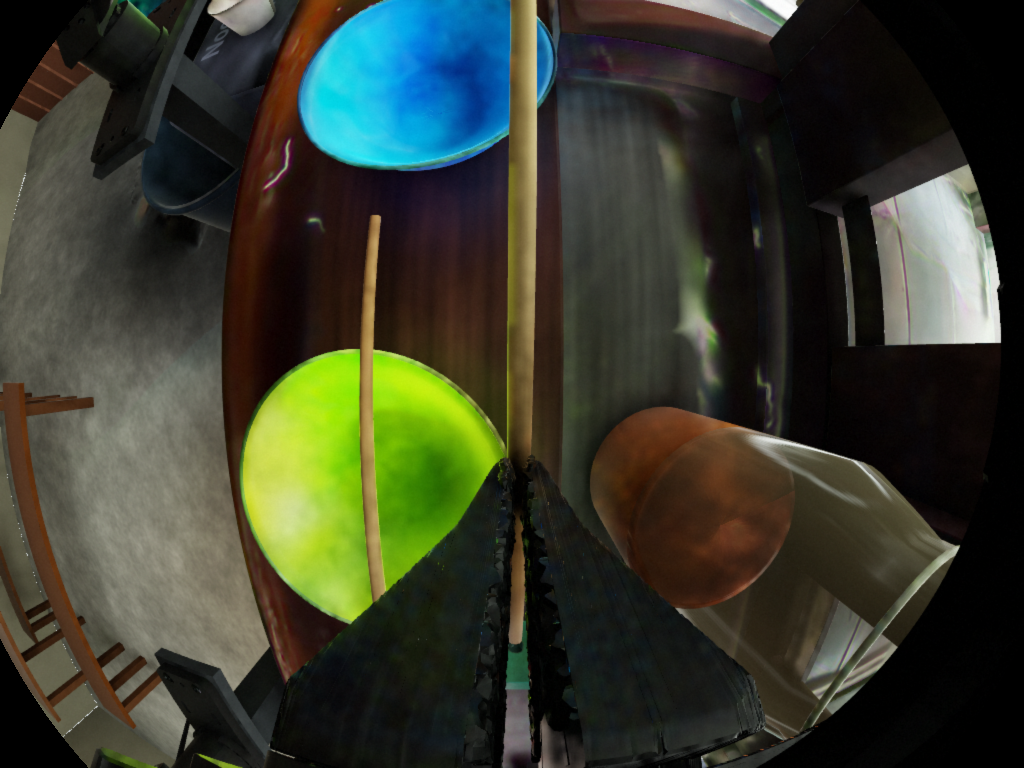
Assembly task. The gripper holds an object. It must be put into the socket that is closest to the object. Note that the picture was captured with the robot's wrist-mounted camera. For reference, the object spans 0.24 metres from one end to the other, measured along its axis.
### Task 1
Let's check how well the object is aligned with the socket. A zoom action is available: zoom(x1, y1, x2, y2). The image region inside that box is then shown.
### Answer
zoom(470, 610, 570, 710)
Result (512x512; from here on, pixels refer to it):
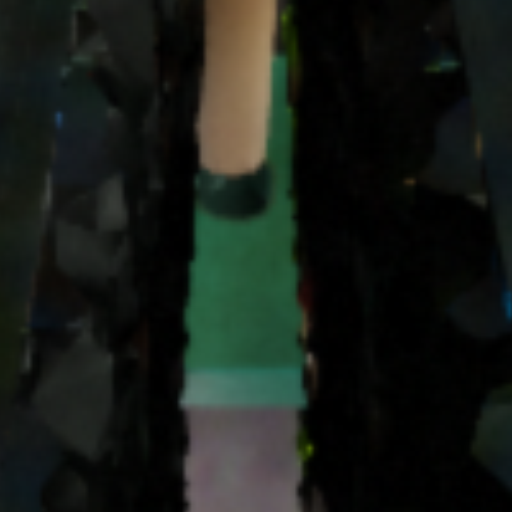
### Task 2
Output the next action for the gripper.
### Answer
Move the object 3.9 mm to the far side. Then slide it straight in.
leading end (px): (230, 143)
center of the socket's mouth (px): (234, 185)
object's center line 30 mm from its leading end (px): (234, 7)
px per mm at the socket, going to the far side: 8.8
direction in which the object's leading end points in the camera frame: [0.00, 0.86, 0.52]
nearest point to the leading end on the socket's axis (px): (236, 106)
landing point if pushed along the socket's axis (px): (229, 219)
